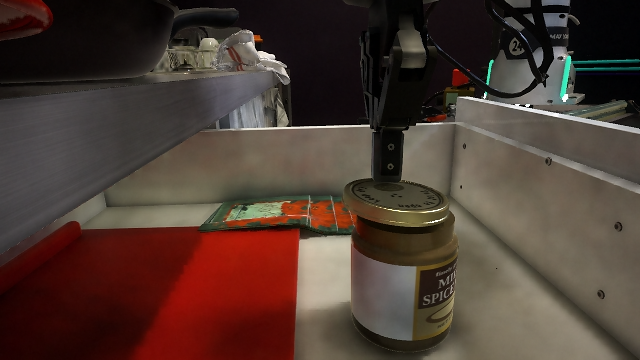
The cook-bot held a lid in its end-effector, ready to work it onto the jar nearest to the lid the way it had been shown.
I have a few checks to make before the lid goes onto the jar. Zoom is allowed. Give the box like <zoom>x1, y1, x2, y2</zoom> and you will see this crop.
<zoom>240, 120, 480, 360</zoom>
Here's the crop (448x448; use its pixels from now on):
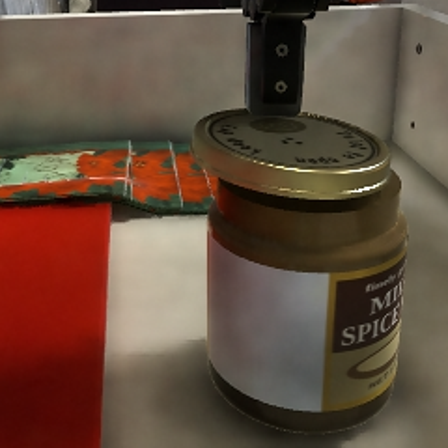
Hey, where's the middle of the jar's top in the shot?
(307, 175)
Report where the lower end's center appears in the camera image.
(287, 159)
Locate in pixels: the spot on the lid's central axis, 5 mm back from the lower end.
(289, 146)
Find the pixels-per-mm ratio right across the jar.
2.8
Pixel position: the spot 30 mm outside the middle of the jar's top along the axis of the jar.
(310, 97)
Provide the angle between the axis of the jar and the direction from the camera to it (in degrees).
68
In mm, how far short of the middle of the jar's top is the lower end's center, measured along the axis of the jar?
6.0 mm
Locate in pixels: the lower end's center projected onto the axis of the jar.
(307, 160)
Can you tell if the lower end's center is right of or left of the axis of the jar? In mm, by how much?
7.3 mm left
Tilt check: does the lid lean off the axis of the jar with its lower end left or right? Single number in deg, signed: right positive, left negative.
-5
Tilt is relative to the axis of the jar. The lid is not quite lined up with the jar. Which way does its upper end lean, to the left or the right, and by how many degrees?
To the right, 5°
